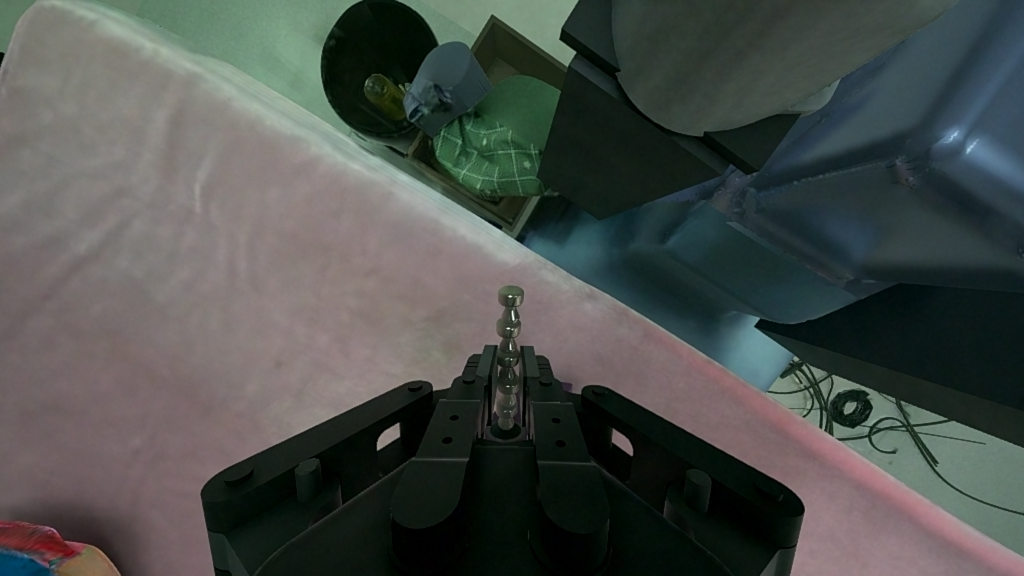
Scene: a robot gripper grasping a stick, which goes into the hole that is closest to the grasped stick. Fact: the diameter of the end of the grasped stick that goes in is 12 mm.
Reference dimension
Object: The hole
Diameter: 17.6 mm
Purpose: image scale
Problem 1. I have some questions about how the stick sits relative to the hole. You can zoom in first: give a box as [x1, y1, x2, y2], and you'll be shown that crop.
[460, 330, 580, 450]
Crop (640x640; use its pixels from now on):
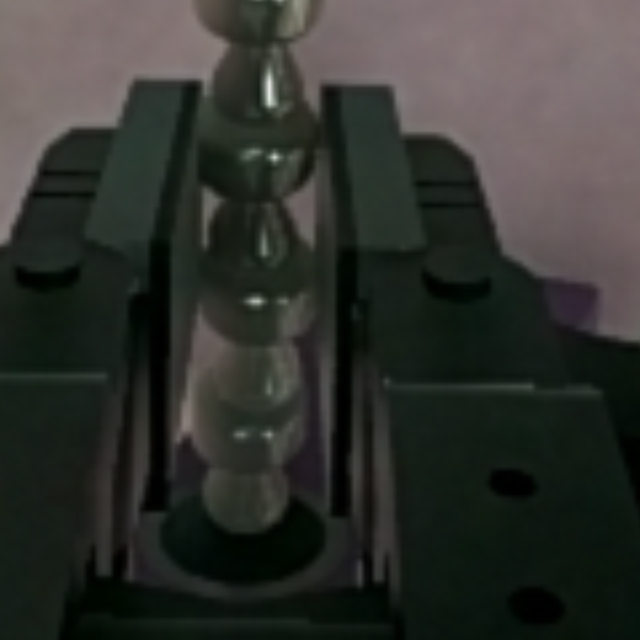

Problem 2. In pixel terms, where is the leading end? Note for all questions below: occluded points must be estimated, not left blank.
(245, 505)

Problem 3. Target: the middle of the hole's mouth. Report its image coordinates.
(243, 533)

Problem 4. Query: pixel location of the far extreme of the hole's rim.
(244, 486)

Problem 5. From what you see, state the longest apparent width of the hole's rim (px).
168 px

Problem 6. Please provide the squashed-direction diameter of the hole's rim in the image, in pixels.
99 px

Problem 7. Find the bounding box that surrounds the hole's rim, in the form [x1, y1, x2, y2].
[158, 486, 327, 585]

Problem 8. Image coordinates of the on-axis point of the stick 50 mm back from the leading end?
(253, 106)

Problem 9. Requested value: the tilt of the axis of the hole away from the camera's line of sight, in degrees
58°

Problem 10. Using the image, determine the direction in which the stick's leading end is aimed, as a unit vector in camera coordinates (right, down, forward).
[-0.02, 0.92, 0.40]

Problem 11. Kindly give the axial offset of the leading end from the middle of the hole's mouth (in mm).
3.2 mm

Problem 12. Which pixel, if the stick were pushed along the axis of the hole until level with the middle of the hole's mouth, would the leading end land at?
(245, 534)

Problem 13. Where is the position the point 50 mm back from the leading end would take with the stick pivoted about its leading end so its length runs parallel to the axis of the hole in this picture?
(253, 38)

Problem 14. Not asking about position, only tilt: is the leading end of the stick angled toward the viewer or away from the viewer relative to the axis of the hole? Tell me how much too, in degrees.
away, 17°

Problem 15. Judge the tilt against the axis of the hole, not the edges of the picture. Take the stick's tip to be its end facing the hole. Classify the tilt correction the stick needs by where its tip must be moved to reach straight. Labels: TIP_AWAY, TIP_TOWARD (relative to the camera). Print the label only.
TIP_TOWARD
